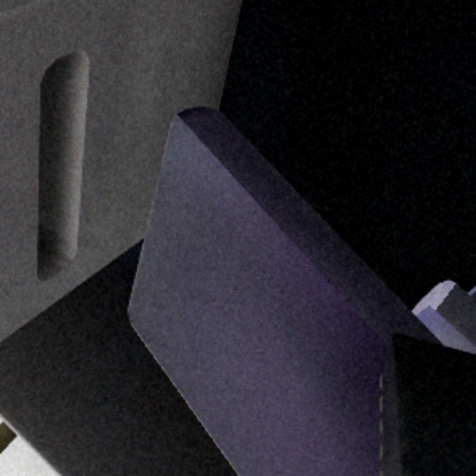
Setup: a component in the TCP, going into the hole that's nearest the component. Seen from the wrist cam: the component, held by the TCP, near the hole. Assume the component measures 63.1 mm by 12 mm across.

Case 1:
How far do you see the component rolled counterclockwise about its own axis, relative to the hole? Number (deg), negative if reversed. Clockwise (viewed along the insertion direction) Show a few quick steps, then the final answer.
Across its leading end, its midline runs from (143, 221) to (181, 211)
Matched to the hole, that would run from (143, 223) to (182, 210)
So it's rolled about 5° clockwise
Final answer: -5

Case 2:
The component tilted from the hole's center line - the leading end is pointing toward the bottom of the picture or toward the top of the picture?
up

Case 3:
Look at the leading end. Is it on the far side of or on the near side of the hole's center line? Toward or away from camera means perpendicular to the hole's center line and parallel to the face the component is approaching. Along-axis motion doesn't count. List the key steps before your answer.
Leading end at (163, 216), hole at (61, 178)
Gap along the axis ≈ 20.2 mm
Pushed straight in, it lands at (96, 169)
Its miss has a component of 22.6 px to the far side
Scale that way ≈ 2.33 px/mm
Offset = 22.6 / 2.33 = 9.7 mm
Final answer: far side

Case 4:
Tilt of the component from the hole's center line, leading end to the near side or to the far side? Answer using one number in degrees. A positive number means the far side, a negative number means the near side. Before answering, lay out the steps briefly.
If it were straight, the component would be seen about 66° from end-on
It's seen about 54° from end-on
Its tail end leans 66 - 54 = 12° to the near side, so its leading end points to the far side
Final answer: +12

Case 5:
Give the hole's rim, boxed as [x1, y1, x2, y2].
[36, 44, 90, 288]

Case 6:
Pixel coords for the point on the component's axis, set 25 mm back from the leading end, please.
(224, 292)

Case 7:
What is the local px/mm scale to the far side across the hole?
2.5

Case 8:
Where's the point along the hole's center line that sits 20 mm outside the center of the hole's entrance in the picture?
(130, 228)

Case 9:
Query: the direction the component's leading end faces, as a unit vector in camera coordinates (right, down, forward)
[-0.60, -0.65, 0.46]

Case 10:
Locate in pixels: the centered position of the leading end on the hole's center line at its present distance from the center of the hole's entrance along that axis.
(131, 228)
